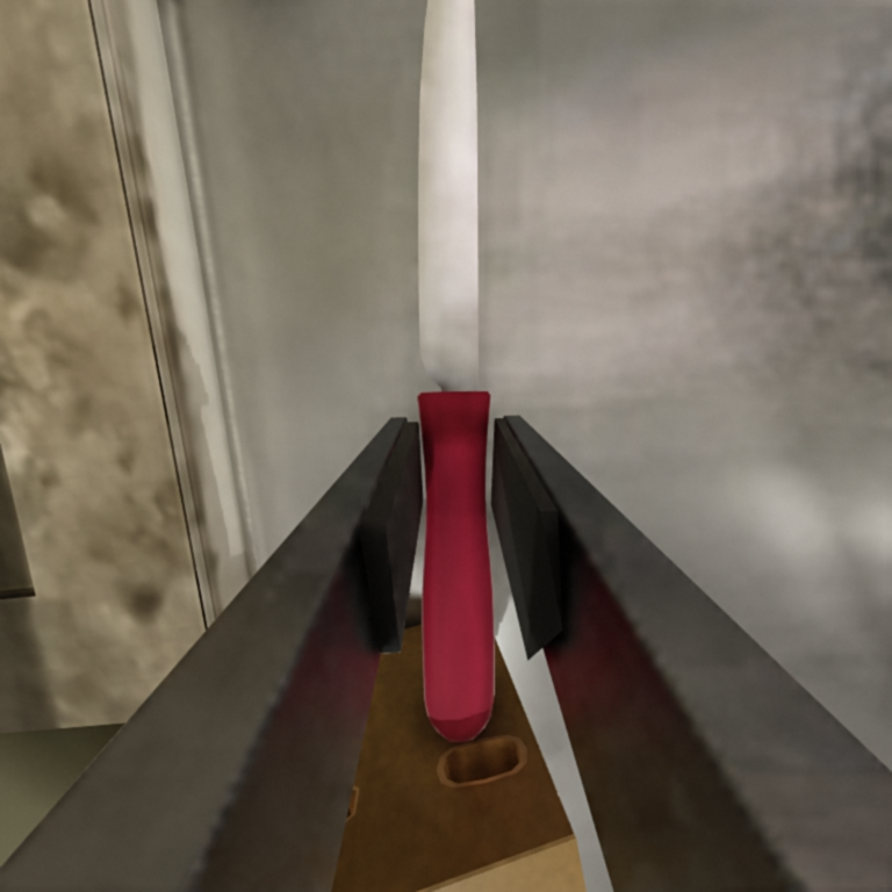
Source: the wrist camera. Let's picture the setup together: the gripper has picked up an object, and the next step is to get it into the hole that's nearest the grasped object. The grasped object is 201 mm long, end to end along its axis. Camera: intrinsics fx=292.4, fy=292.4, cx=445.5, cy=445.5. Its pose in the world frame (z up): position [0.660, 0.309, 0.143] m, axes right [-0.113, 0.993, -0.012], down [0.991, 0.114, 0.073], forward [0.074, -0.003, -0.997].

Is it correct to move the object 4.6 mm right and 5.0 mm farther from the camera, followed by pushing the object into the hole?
Not yet. That move goes the wrong way. Swing the object's back end 10° left and 6° farther from the camera, pivoting on its leading end. Move the object 4.6 mm right and 5.0 mm closer to the camera. Then push it straight in.
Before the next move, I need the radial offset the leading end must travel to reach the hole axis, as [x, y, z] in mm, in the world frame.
[-1.6, 5.1, 4.2]
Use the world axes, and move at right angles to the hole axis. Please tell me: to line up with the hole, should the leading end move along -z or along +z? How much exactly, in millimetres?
4.2 mm +z
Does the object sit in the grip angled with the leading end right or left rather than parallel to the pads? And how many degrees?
0°
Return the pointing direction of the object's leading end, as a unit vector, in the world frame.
[0.99, 0.13, -0.08]
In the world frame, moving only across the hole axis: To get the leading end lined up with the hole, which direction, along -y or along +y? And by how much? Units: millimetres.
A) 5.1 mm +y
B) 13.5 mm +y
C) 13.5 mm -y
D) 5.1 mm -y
A
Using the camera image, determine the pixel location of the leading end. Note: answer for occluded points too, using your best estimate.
(460, 734)
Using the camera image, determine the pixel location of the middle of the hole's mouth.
(481, 759)
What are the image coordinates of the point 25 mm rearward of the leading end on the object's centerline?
(459, 660)
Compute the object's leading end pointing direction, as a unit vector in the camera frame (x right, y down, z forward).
[0.02, 0.99, 0.15]
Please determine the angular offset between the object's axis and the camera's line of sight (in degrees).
37
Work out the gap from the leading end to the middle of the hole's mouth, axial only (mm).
4.0
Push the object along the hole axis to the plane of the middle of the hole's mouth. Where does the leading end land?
(462, 746)
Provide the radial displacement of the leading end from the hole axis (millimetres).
6.8
